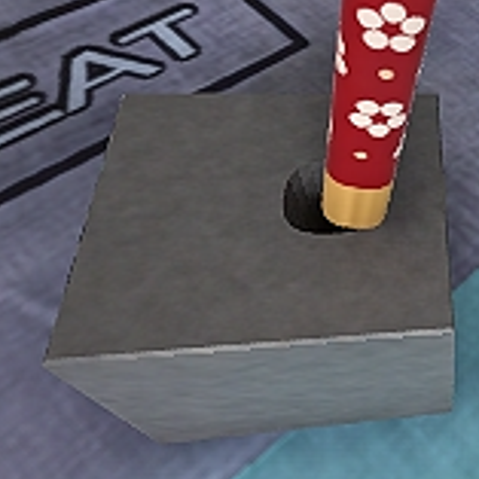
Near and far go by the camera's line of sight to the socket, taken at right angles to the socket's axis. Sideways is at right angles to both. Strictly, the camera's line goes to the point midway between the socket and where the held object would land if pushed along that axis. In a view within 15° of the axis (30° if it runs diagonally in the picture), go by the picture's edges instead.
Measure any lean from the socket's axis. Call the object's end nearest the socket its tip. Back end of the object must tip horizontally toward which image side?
Left

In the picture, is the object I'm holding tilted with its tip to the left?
Yes

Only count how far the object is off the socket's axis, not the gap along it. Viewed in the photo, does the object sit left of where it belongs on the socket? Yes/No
No

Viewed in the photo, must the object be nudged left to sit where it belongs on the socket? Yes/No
Yes

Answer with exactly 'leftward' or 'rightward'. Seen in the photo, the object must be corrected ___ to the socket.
leftward

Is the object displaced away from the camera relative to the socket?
No

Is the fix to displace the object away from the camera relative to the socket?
Yes

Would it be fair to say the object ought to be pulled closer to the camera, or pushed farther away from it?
pushed
